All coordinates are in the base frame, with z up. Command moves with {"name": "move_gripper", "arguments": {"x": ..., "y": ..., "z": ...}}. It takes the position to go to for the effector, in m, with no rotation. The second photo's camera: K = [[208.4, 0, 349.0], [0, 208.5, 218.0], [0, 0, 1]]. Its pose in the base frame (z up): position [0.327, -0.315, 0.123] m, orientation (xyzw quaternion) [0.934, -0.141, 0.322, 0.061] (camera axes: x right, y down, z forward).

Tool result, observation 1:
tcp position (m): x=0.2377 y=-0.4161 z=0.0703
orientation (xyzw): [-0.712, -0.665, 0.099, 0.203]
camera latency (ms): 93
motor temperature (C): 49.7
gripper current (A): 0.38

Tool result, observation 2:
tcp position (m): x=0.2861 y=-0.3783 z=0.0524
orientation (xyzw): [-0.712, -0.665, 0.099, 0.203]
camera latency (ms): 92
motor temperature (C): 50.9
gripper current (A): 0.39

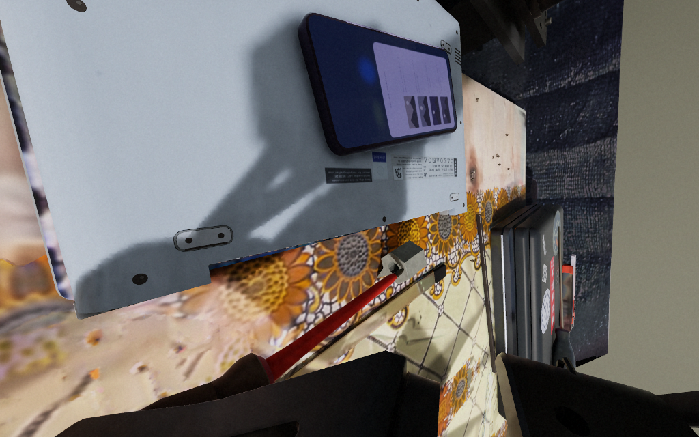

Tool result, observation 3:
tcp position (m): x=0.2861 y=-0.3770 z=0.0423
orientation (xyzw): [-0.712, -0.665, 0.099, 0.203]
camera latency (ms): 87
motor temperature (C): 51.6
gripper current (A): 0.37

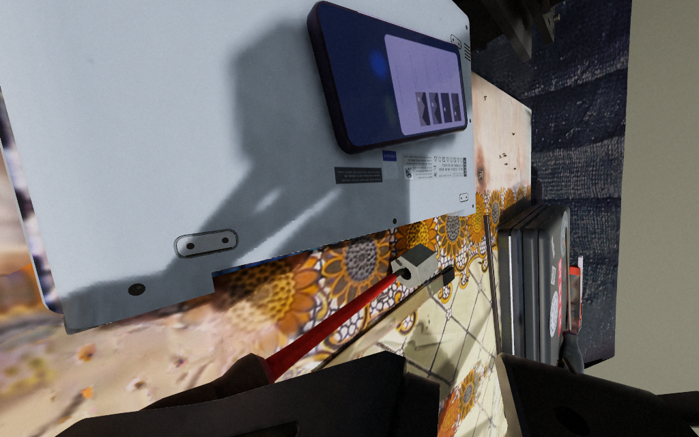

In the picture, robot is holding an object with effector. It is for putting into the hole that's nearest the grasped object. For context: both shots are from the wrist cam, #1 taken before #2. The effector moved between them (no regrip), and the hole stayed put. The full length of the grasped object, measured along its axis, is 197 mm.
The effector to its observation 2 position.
{"name": "move_gripper", "arguments": {"x": 0.2861, "y": -0.3783, "z": 0.0524}}
